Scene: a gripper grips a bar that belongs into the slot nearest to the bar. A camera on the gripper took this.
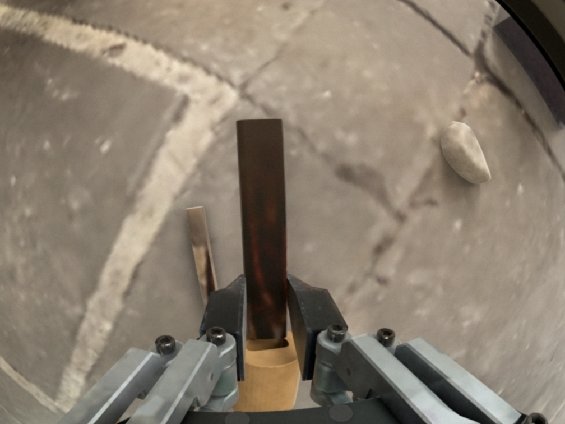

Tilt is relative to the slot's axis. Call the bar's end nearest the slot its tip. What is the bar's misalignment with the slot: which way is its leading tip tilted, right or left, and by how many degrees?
Right, 5 degrees
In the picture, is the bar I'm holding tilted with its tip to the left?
No
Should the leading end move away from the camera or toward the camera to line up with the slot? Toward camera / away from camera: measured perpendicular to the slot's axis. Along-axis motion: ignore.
Toward
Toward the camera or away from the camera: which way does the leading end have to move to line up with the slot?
Toward
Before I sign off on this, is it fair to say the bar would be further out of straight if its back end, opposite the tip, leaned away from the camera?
No
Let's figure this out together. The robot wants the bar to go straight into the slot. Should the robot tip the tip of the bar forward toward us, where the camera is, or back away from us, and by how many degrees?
Forward toward us, 2 degrees.
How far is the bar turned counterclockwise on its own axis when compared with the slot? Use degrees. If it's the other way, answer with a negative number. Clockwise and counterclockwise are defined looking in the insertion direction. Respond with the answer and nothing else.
-15
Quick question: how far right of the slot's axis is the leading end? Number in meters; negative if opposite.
-0.0002
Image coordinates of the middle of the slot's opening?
[266, 344]
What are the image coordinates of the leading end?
[267, 334]
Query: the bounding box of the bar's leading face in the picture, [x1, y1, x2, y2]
[247, 330, 287, 339]
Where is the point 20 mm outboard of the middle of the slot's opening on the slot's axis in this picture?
[269, 307]
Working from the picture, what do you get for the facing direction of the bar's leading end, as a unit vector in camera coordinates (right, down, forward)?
[0.05, 0.98, 0.20]
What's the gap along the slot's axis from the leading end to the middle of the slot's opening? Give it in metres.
0.0023 m
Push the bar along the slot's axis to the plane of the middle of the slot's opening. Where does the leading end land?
[266, 338]
